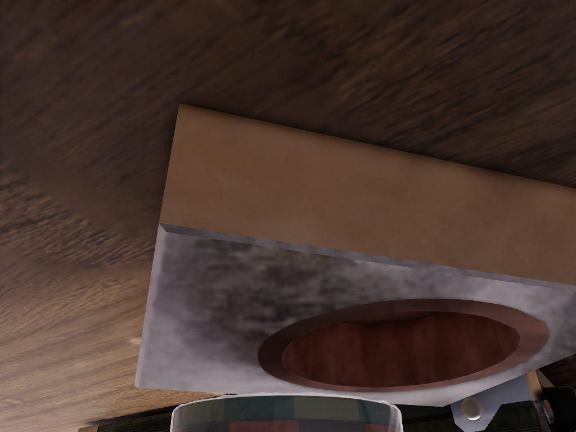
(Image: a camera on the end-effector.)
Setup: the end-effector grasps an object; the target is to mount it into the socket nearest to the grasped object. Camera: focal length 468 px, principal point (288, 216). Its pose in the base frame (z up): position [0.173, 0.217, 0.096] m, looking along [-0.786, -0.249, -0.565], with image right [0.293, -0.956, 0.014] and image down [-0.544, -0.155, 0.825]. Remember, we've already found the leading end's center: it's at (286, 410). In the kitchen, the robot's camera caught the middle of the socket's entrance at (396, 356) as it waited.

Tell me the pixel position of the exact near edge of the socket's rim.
(407, 311)

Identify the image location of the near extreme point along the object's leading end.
(269, 389)

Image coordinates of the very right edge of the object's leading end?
(401, 407)

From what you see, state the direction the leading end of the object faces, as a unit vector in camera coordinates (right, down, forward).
[0.00, -0.86, 0.51]

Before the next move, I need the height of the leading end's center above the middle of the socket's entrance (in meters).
0.009 m

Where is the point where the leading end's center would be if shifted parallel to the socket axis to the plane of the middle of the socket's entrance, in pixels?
(286, 362)

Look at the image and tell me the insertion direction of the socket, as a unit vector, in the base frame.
[0.00, 0.00, -1.00]

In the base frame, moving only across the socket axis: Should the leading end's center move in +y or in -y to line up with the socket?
-y

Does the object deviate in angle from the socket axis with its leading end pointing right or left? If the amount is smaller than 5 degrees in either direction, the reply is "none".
none

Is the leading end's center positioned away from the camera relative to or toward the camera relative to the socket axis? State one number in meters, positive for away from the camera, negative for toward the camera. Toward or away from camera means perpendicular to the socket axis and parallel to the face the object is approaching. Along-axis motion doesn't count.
0.000

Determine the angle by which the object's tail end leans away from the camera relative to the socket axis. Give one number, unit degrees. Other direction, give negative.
+4

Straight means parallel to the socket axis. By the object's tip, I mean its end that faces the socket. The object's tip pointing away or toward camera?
toward
